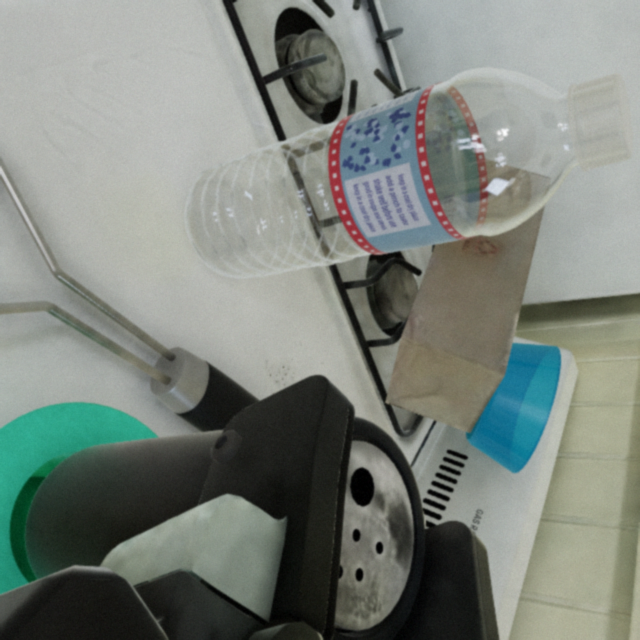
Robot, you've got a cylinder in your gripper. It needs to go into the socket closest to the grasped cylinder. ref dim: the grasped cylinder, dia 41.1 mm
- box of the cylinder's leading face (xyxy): [22, 445, 168, 603]
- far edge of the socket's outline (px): (149, 499)

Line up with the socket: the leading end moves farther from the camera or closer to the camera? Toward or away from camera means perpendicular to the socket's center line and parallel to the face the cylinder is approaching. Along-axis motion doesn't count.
farther

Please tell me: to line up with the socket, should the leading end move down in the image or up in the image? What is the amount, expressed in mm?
1.2 mm up

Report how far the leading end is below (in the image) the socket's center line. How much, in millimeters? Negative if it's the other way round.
1.2
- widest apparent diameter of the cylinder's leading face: 164 px
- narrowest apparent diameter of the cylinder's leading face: 138 px

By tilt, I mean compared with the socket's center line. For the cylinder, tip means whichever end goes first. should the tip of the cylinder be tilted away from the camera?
no

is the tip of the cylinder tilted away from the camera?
yes
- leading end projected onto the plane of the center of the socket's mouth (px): (80, 528)
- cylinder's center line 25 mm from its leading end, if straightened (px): (151, 503)

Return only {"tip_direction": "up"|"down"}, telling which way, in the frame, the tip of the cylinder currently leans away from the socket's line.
{"tip_direction": "up"}

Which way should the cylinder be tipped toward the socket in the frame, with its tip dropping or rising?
dropping
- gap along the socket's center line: 12.7 mm
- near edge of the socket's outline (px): (11, 549)
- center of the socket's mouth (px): (87, 521)
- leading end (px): (102, 521)
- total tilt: 10 degrees
